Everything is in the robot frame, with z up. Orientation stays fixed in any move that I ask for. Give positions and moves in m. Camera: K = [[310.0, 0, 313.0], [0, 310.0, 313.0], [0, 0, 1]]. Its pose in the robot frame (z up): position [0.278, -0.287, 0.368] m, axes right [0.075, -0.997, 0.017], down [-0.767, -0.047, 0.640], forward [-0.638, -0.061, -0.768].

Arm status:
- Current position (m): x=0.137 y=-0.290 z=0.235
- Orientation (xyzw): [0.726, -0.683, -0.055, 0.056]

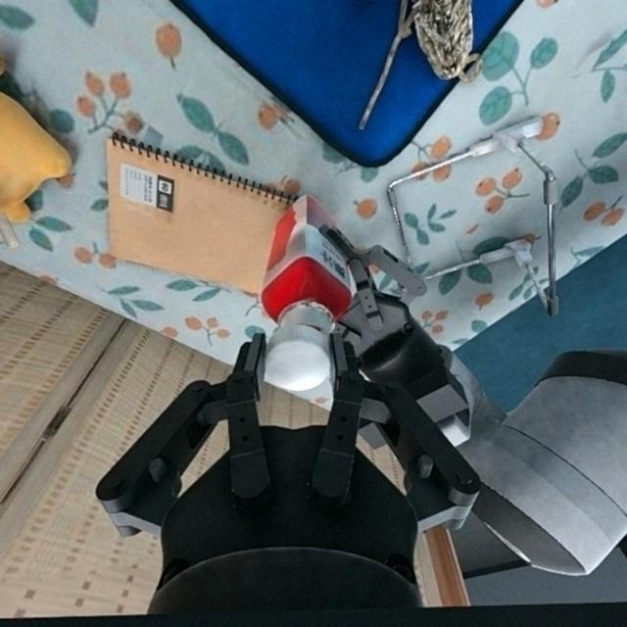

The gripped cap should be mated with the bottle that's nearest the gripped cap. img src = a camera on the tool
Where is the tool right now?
x=0.137 y=-0.290 z=0.235
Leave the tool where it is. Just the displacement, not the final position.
x=0.000 y=0.000 z=0.000
